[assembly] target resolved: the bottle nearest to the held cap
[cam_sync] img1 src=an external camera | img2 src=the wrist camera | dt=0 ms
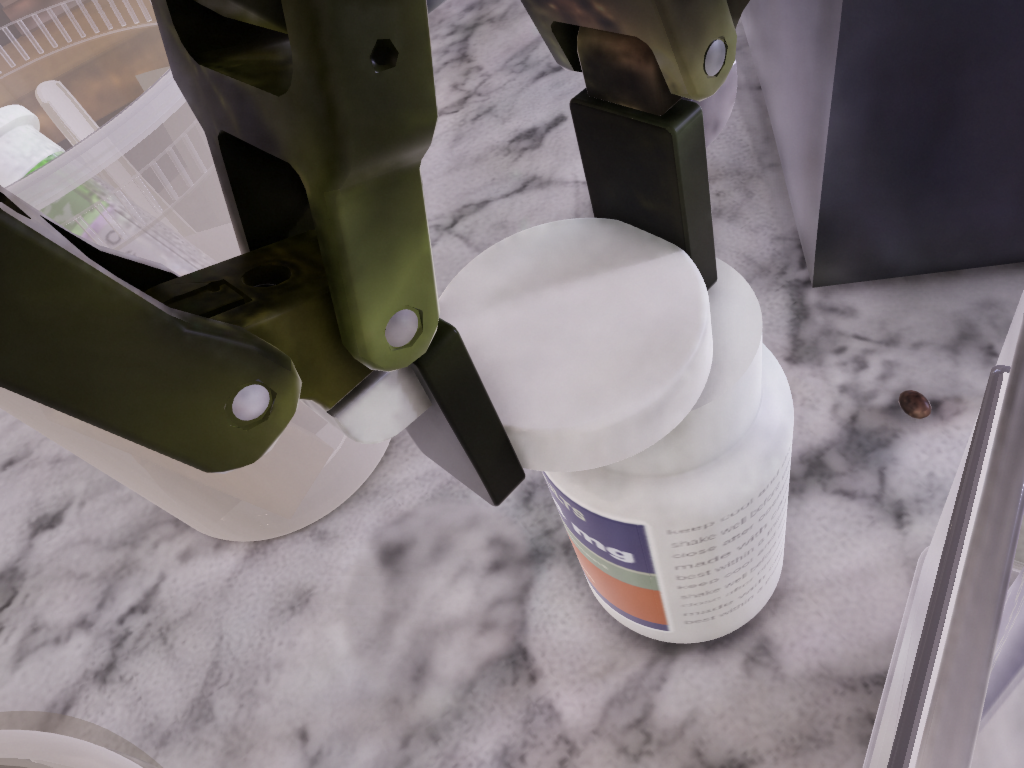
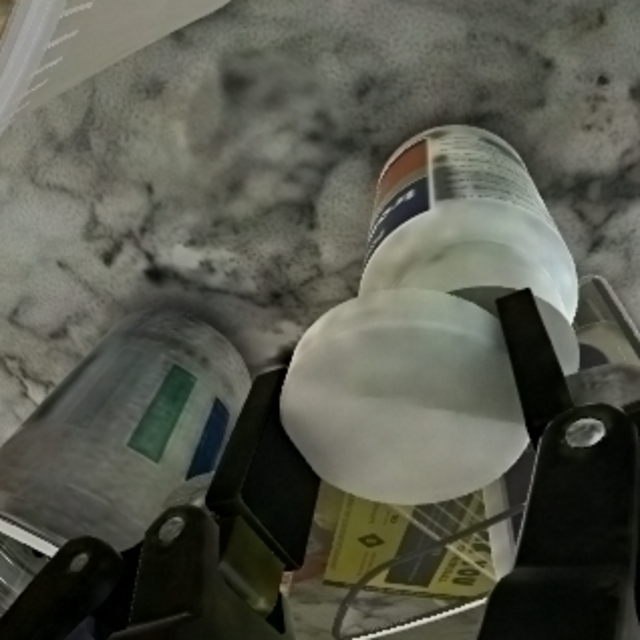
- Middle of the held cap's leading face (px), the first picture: (573, 355)
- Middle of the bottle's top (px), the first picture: (642, 325)
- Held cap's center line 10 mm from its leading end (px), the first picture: (562, 317)
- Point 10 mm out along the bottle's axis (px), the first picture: (636, 286)
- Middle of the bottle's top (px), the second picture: (479, 373)
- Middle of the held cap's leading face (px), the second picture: (408, 390)
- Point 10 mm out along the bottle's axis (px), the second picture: (484, 408)
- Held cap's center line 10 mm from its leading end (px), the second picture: (407, 425)
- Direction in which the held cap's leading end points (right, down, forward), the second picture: [0.07, -0.38, 0.92]
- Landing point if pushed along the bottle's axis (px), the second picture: (408, 380)
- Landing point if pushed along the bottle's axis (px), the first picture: (576, 366)

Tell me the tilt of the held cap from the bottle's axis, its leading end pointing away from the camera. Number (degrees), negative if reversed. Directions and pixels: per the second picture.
0.8

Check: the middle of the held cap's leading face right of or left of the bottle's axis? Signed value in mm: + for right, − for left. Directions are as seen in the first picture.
-13

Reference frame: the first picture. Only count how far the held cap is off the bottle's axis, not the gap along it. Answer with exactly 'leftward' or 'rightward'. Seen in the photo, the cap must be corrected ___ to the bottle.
rightward
